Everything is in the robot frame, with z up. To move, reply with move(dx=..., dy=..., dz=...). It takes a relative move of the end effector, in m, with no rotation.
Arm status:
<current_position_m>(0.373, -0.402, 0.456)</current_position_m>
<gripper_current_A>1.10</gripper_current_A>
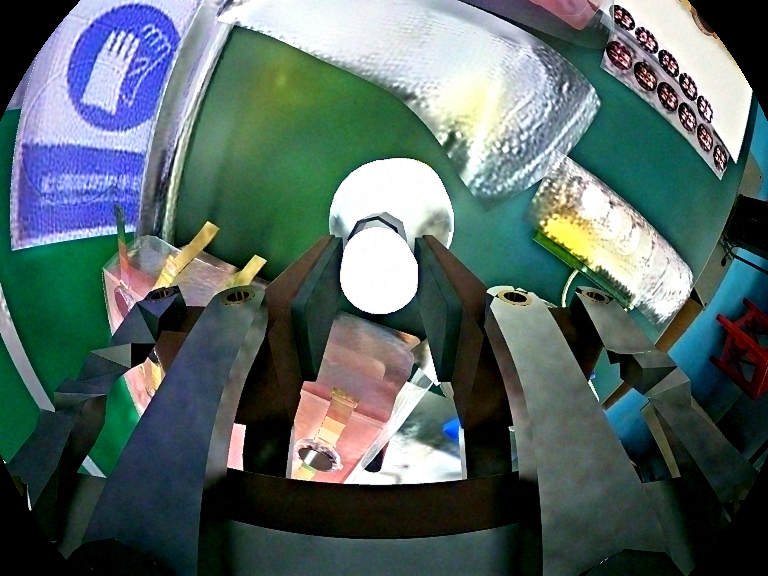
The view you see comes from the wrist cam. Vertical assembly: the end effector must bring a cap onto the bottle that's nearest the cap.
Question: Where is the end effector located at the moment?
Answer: (0.373, -0.402, 0.456)
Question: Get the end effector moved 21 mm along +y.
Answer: move(dx=0.000, dy=0.021, dz=0.000)
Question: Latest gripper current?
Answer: 1.10 A
